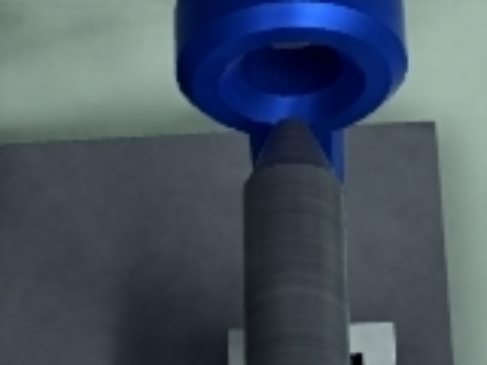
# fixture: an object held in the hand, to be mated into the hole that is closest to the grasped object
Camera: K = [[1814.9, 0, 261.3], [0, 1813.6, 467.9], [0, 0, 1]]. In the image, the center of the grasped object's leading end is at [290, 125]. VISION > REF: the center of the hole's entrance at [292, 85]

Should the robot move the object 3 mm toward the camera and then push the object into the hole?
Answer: Not yet. Swing the object's back end 3° away from the camera, pivoting on its leading end. Then make that move, and slide it straight in.
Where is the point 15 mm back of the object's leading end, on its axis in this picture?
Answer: [293, 233]
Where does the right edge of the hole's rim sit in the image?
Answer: [361, 81]
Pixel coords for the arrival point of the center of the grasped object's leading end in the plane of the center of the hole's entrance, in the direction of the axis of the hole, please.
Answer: [289, 96]
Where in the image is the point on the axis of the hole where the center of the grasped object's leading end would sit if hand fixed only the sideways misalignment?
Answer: [293, 114]
